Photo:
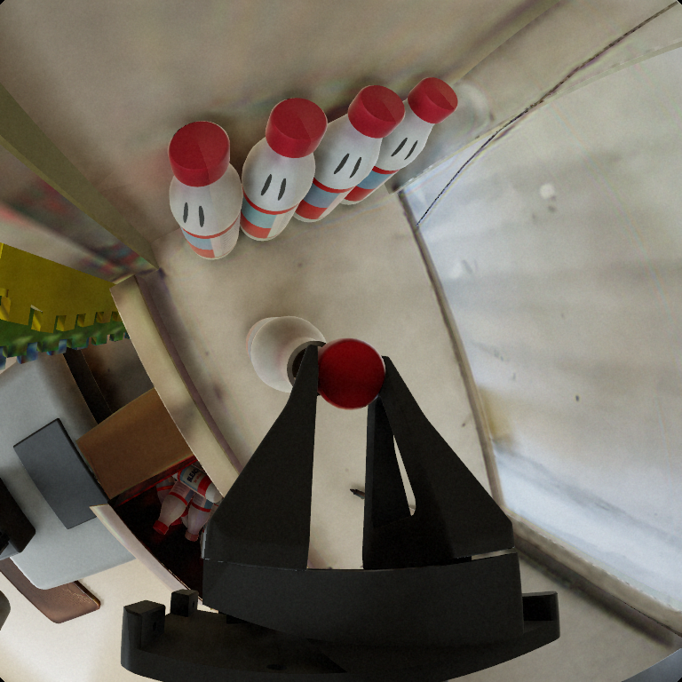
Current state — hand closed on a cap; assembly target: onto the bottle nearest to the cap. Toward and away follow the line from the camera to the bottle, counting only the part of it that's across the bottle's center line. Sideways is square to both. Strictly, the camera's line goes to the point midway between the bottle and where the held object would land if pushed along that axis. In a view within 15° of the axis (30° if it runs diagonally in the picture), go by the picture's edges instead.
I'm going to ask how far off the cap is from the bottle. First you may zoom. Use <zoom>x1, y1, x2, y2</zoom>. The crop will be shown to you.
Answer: <zoom>260, 270, 430, 440</zoom>
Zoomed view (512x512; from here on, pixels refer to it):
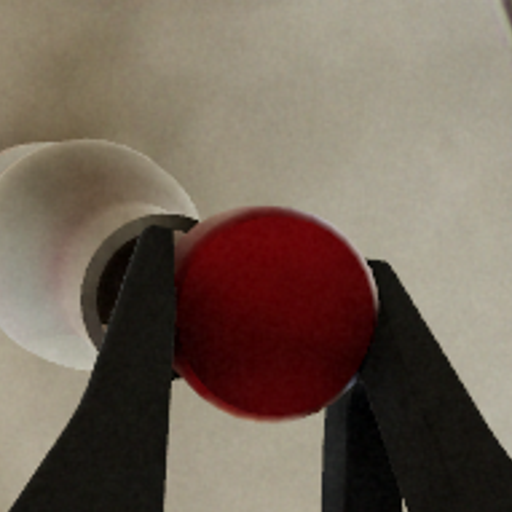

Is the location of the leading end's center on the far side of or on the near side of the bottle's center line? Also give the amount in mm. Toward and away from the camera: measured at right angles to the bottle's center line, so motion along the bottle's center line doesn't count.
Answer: 10 mm to the far side

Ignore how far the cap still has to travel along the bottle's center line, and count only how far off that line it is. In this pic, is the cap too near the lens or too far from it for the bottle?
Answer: Too far

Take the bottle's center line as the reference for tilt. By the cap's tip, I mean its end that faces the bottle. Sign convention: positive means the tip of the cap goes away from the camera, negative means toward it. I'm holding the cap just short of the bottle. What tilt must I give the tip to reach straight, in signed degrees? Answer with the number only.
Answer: -10

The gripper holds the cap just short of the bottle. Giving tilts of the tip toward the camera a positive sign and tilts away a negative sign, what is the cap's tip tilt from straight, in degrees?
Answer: -10°

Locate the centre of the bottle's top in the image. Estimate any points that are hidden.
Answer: [164, 298]

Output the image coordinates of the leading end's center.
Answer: [254, 307]

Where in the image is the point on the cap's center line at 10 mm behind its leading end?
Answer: [269, 313]

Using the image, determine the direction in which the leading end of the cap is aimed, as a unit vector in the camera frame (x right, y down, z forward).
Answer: [-0.17, 0.01, 0.99]

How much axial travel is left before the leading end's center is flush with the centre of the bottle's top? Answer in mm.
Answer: 3 mm

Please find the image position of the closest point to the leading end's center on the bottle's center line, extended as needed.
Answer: [171, 302]

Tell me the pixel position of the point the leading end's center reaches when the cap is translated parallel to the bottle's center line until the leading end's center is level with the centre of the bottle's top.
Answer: [245, 303]
